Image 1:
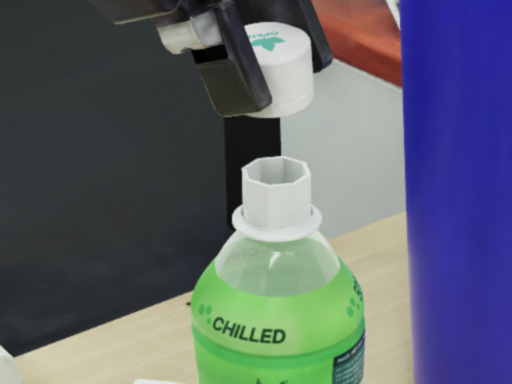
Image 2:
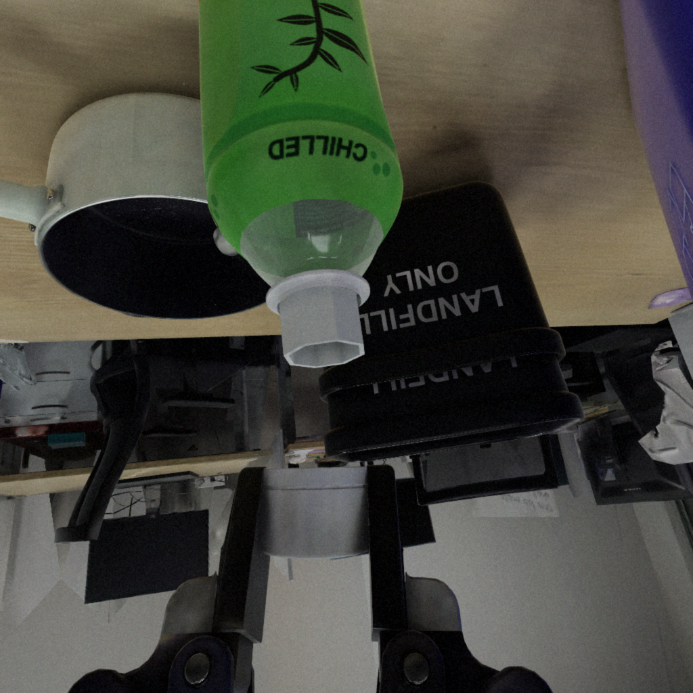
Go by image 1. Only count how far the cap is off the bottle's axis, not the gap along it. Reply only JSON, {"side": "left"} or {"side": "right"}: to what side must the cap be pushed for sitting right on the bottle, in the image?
{"side": "right"}
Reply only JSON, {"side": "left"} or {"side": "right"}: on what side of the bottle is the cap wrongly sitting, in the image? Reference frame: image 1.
{"side": "left"}
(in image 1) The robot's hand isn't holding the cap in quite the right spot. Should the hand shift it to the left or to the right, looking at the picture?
It should shift it to the right.
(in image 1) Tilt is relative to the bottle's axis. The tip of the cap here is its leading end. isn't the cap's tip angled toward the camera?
no
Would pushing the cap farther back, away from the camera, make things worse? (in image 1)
No
